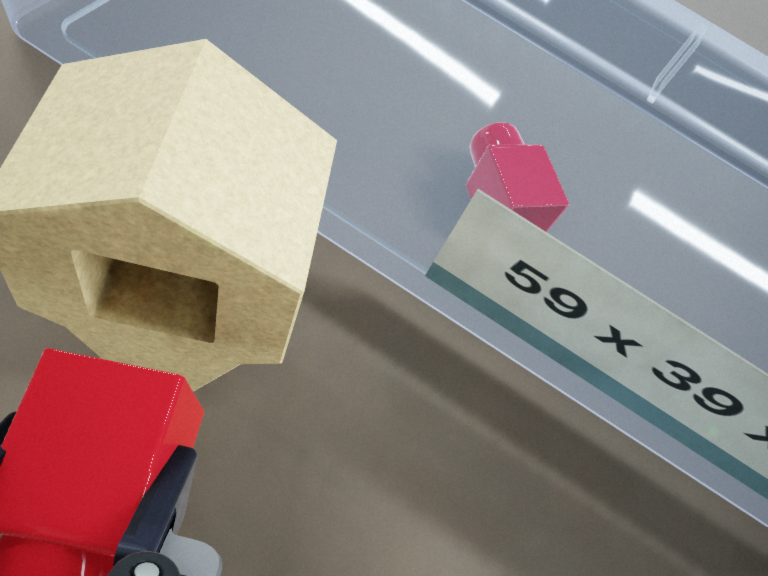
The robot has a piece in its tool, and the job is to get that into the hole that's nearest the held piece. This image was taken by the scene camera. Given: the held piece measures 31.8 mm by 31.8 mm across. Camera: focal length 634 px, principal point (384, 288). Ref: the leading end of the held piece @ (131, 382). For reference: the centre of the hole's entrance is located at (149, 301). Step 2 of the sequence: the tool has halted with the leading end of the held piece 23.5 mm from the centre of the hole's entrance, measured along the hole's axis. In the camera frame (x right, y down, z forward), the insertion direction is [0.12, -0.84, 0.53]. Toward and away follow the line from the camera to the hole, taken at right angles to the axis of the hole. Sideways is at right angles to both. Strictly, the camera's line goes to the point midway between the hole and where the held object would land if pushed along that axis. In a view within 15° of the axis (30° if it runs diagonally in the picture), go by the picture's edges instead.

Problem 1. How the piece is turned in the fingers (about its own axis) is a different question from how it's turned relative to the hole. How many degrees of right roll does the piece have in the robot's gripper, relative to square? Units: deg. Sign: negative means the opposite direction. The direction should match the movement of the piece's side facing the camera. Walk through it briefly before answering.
Across its leading end, its midline runs from (67, 369) to (195, 395)
Square in the fingers, that would run from (65, 366) to (196, 397)
So it's rolled about 7° left
=> -7

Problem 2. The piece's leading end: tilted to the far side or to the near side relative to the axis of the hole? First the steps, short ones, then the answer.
If it were straight, the piece would be seen about 71° from end-on
It's seen about 77° from end-on
Its tail end leans 77 - 71 = 6° to the far side, so its leading end points to the near side
=> near side

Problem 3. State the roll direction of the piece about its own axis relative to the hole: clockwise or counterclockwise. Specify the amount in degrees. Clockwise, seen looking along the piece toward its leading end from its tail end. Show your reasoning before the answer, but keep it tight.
Across its leading end, its midline runs from (67, 369) to (195, 395)
Matched to the hole, that would run from (64, 366) to (196, 397)
So it's rolled about 8° counterclockwise
=> counterclockwise, 8°

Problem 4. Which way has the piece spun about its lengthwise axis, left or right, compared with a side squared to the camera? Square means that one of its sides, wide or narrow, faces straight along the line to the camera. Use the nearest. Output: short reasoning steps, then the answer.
Across its leading end, its midline runs from (67, 369) to (195, 395)
Square to the camera, that would run from (63, 363) to (195, 400)
So it's rolled about 19° left
=> left

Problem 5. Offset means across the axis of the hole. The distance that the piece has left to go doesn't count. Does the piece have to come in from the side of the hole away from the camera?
No
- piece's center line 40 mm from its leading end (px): (67, 557)
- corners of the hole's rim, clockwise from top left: (69, 248), (218, 283), (214, 343), (89, 316)
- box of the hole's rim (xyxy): [69, 248, 218, 343]
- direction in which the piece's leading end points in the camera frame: [0.17, -0.88, 0.44]
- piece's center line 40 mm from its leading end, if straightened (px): (69, 556)
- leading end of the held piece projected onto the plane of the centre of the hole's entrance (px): (161, 300)
